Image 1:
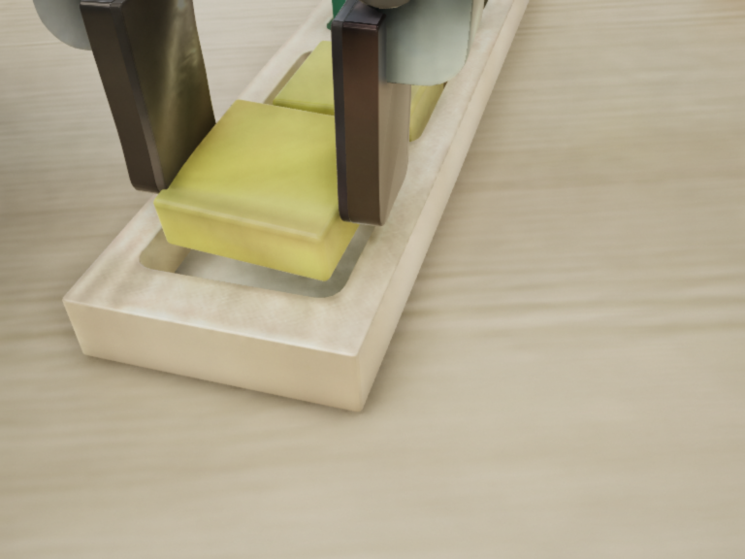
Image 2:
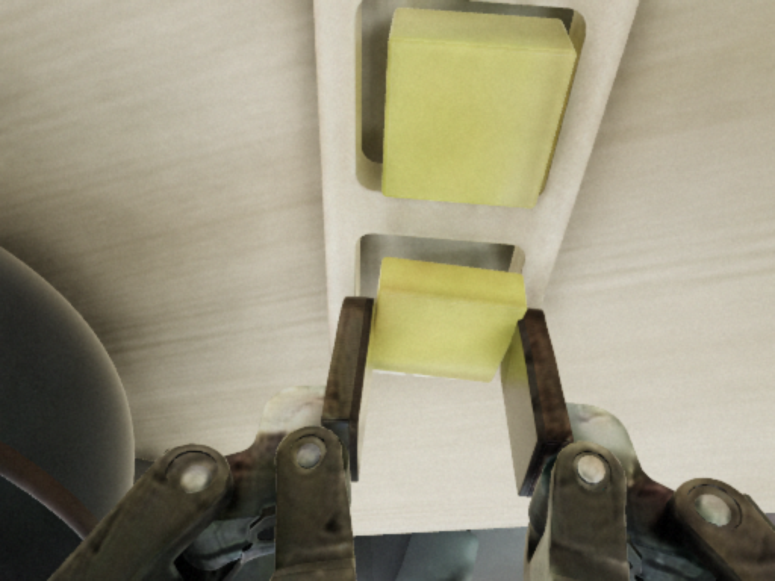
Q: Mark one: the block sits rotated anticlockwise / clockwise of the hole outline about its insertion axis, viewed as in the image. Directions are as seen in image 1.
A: clockwise
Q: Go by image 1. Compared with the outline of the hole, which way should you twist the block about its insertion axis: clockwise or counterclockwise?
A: Twist it counterclockwise.
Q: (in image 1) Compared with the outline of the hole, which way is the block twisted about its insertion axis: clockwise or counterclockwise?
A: It's twisted clockwise.
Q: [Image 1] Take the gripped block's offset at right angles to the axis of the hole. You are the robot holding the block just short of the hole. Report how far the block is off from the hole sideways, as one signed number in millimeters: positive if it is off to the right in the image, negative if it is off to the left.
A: +2.1 mm
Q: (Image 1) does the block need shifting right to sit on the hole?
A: no
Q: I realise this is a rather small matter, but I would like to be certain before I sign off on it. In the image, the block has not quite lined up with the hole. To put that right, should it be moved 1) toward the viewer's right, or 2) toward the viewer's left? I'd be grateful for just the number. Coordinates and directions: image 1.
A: 2
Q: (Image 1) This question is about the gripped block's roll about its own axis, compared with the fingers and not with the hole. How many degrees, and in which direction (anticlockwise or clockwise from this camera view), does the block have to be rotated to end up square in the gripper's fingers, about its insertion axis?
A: 6°, anticlockwise
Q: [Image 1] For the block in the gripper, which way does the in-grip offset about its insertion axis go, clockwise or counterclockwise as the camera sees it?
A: clockwise
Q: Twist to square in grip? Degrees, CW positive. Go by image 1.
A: -6°
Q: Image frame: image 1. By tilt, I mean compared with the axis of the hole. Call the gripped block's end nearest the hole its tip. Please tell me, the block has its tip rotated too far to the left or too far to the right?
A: Too far to the right.
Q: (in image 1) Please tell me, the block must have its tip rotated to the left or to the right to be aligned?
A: To the left.
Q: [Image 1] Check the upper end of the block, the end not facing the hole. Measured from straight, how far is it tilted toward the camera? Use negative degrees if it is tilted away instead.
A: 6°
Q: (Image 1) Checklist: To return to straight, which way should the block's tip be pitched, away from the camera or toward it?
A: The tip should be pitched 6° toward the camera.
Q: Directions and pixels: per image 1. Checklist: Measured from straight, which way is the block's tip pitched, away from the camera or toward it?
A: The tip is pitched 6° away from the camera.
